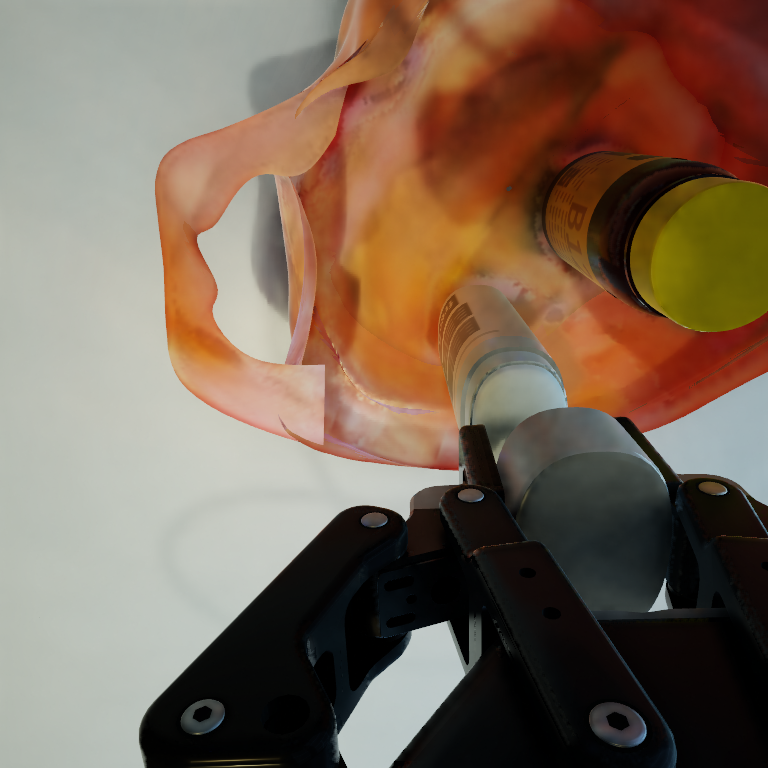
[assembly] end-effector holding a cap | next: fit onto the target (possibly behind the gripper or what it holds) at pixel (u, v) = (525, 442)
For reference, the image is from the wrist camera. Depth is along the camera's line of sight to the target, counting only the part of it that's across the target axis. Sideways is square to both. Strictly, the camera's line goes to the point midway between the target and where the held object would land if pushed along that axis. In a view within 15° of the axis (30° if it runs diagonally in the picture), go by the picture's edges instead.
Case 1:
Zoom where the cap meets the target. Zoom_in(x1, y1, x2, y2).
zoom_in(400, 350, 680, 630)
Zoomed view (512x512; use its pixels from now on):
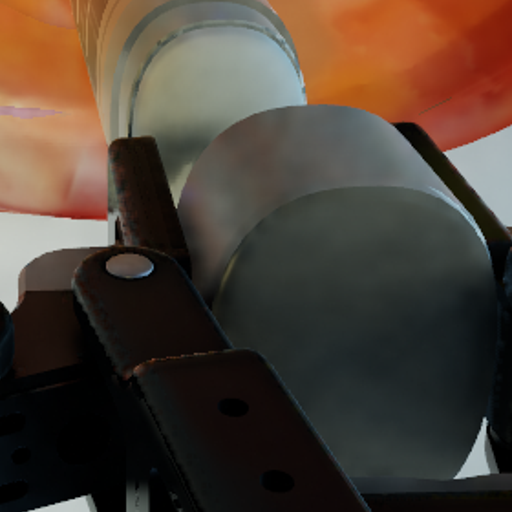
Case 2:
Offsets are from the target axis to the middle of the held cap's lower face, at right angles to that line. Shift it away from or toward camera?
Away
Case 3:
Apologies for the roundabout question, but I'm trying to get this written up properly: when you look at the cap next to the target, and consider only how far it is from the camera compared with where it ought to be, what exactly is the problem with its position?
It's too close to the camera
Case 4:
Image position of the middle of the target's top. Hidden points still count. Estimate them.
[229, 168]
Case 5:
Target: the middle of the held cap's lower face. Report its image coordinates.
[299, 270]
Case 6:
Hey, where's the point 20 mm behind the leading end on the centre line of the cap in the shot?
[347, 365]
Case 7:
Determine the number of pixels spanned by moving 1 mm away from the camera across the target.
5.9
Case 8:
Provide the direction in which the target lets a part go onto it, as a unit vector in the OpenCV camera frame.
[-0.01, -0.35, 0.94]
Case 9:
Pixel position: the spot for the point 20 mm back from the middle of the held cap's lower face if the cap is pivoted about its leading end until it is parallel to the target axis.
[349, 367]
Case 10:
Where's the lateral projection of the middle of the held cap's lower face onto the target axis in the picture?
[291, 297]
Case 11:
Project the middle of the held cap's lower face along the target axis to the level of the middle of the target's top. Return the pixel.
[235, 146]
